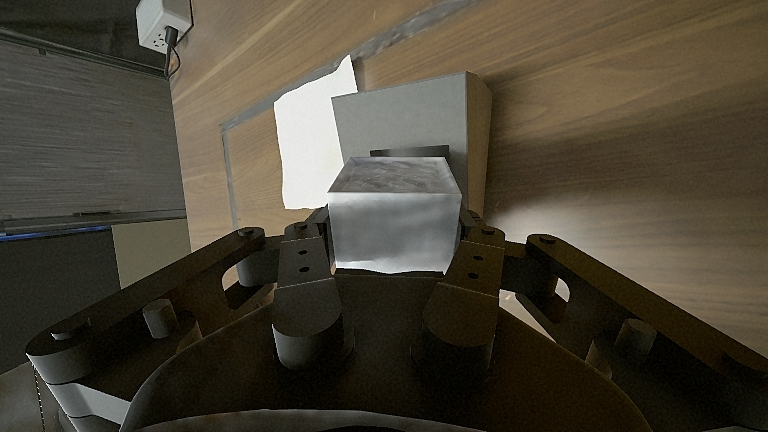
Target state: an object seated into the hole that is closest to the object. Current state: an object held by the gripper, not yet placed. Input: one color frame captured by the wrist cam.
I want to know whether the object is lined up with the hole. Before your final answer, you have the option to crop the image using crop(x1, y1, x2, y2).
crop(280, 40, 490, 250)
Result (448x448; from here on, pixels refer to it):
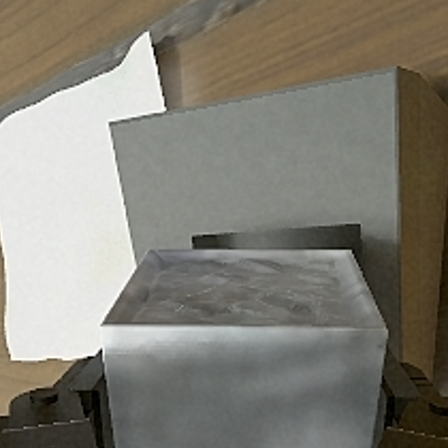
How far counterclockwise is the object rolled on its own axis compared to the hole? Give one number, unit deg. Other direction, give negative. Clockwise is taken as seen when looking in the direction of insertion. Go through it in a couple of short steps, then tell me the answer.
Across its leading end, its midline runs from [154, 335] to [343, 338]
Matched to the hole, that would run from [156, 348] to [343, 325]
So it's rolled about 9° clockwise
Final answer: -9
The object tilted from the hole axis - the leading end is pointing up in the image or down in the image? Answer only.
up
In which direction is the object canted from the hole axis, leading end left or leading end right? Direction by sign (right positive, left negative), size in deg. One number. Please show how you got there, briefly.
Leading end at [247, 337]
50 mm back along its center line: [241, 439]
If it were straight, that would be at [153, 414]
The difference has a component of 80.8 px right
At about 4.32 px/mm, that's 80.8 / 4.32 = 18.7 mm
Its back end leans asin(18.7 / 50) = 22° that way, so its leading end points left
Final answer: -22
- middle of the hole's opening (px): [278, 313]
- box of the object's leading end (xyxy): [147, 248, 351, 414]
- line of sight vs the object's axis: 25°
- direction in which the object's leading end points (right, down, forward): [0.07, -0.49, 0.87]
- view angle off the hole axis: 27°
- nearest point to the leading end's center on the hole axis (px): [247, 339]
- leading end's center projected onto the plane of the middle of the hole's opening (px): [278, 311]
